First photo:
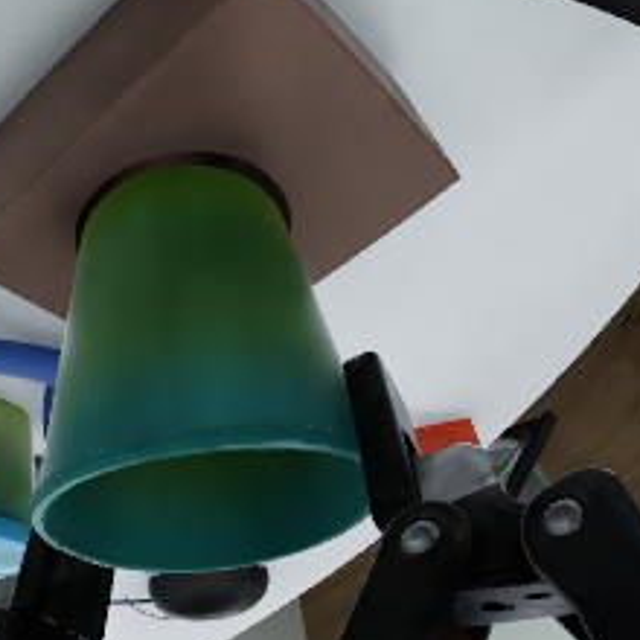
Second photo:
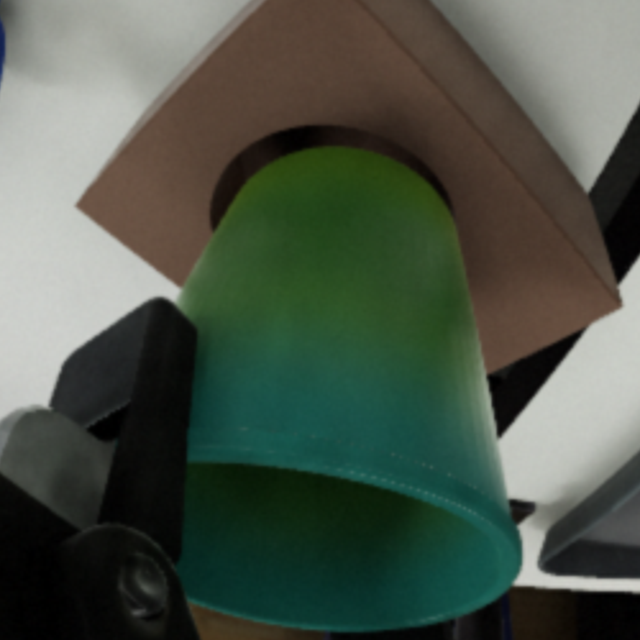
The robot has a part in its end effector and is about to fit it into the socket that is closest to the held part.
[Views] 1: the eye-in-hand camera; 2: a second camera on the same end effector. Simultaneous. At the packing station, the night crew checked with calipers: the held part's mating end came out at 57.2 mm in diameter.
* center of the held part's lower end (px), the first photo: (183, 240)
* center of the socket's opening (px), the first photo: (184, 239)
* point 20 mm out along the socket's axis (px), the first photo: (193, 296)
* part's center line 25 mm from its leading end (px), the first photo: (191, 314)
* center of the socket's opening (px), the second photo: (331, 235)
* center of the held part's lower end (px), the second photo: (341, 242)
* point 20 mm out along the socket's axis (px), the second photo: (319, 295)
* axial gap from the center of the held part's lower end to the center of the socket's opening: 3.2 mm
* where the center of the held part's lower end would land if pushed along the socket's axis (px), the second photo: (343, 233)
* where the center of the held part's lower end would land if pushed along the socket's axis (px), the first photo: (181, 231)
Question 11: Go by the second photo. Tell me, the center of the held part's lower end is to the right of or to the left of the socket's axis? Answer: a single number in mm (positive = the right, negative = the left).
2.7
